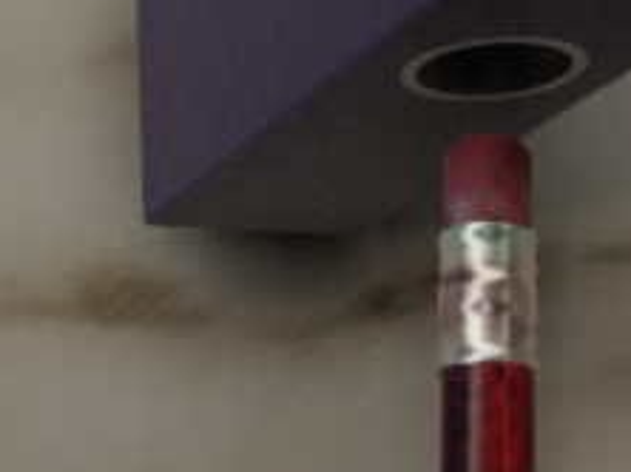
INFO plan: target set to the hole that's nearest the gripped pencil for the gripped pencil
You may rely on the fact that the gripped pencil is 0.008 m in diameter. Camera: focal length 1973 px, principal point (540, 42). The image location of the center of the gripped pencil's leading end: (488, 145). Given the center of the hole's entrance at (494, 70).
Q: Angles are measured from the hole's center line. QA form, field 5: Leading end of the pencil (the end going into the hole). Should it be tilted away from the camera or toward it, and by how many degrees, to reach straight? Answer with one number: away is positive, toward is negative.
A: -5°
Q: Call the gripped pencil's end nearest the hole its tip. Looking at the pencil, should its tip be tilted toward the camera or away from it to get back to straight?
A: toward
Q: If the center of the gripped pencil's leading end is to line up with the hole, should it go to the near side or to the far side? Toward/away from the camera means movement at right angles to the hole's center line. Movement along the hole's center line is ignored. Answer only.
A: near side
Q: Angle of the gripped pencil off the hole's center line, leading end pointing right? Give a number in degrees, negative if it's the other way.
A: 5
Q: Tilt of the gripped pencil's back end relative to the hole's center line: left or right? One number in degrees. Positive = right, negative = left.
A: -5
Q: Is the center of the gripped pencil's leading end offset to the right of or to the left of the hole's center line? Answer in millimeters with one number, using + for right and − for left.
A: -1.1
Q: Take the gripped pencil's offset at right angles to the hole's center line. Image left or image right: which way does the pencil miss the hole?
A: Image left
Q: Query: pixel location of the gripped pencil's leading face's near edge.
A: (486, 129)
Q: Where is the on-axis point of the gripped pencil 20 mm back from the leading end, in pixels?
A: (487, 381)
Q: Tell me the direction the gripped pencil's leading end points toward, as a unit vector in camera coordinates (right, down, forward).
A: [-0.01, -0.91, 0.41]
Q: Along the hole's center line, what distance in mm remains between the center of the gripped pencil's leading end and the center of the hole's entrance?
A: 3.8 mm
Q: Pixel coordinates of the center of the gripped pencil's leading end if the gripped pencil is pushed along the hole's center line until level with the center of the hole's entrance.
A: (484, 102)
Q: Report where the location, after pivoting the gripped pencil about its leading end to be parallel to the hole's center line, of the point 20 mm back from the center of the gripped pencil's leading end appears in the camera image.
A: (509, 385)
